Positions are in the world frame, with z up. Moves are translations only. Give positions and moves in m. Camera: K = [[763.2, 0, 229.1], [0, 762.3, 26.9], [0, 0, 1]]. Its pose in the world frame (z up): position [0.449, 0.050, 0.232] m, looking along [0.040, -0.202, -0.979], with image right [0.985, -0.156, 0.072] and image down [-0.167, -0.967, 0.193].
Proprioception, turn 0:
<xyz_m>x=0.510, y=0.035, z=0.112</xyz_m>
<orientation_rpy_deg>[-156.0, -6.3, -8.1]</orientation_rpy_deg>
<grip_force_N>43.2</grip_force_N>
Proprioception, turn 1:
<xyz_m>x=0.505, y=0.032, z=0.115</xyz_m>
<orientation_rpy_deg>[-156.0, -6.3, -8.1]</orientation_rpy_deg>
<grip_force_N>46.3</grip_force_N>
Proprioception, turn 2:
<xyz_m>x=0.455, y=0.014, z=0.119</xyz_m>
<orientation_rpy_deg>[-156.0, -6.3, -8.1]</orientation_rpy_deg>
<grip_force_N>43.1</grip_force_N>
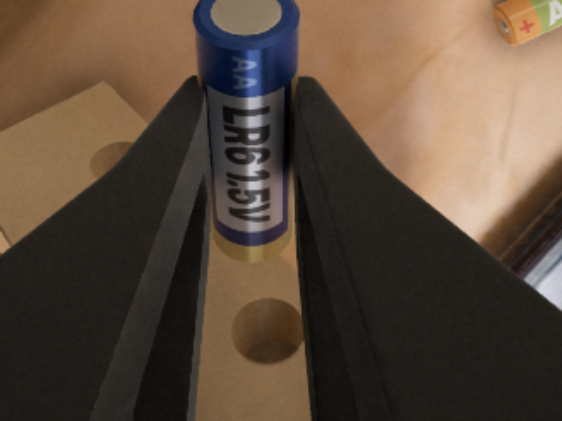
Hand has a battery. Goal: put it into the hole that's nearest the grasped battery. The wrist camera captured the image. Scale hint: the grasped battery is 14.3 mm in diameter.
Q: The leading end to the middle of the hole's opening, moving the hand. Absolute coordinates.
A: x=0.455, y=-0.016, z=0.104

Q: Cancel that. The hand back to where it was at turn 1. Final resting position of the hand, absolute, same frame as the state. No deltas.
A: x=0.505, y=0.032, z=0.115
